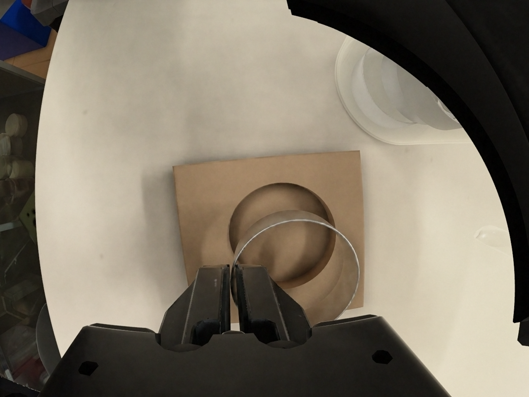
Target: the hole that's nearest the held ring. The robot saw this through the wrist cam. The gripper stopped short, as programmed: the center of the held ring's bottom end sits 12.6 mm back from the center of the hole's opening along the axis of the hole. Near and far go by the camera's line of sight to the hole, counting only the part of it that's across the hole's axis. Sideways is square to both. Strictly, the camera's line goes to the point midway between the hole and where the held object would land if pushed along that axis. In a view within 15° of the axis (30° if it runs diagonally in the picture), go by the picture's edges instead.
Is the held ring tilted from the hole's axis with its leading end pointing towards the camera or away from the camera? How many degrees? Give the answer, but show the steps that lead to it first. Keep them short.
If it were straight, the held ring would be seen about 20° from end-on
It's seen about 24° from end-on
Its rear end leans 24 - 20 = 4° away from the camera, so its leading end points towards the camera
Final answer: 4 degrees towards
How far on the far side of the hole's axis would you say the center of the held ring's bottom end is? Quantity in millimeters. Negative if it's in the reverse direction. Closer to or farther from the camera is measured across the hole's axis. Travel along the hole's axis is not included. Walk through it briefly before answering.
Leading end at (290, 265), hole at (282, 238)
Gap along the axis ≈ 12.6 mm
Pushed straight in, it lands at (287, 256)
Its miss has a component of 18.9 px away from the camera
Scale that way ≈ 2.09 px/mm
Offset = 18.9 / 2.09 = 9.0 mm
Final answer: 9.0
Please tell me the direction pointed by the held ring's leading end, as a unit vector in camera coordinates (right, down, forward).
[-0.05, -0.14, 0.99]
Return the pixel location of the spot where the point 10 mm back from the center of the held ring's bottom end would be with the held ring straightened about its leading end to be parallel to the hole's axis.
(293, 274)
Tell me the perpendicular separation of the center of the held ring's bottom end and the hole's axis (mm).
9.1
